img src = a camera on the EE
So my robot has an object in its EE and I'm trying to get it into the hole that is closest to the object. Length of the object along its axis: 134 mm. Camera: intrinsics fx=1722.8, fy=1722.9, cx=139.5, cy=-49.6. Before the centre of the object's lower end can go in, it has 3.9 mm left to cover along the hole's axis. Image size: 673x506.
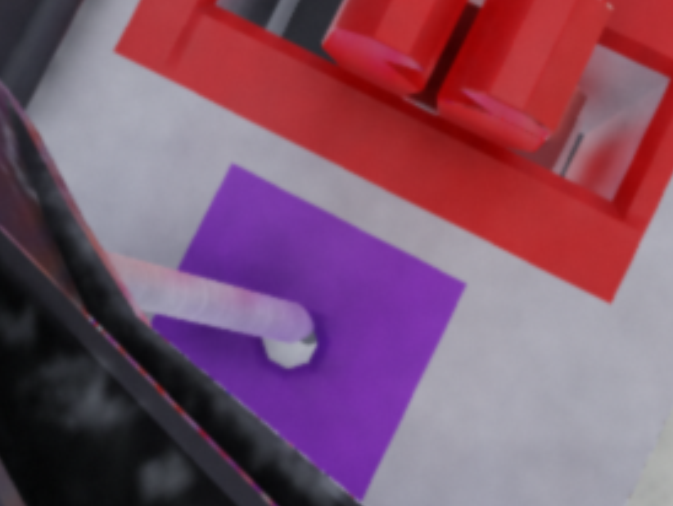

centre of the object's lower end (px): (304, 326)
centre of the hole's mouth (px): (288, 340)
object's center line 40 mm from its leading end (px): (151, 287)
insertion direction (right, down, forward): [0.13, 0.18, 0.97]
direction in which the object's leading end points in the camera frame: [0.49, 0.28, 0.82]
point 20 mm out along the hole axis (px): (281, 347)
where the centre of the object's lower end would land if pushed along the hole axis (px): (305, 325)

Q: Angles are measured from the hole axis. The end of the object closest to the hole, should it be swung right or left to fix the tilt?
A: It should be swung left.

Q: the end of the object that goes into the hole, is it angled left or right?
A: right

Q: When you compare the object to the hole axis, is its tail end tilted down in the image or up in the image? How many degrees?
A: up, 7 degrees

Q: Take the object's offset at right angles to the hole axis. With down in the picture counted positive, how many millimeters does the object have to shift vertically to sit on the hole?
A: 2 mm

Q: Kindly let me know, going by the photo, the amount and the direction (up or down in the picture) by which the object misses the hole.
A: Up, 2 mm
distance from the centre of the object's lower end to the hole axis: 3 mm
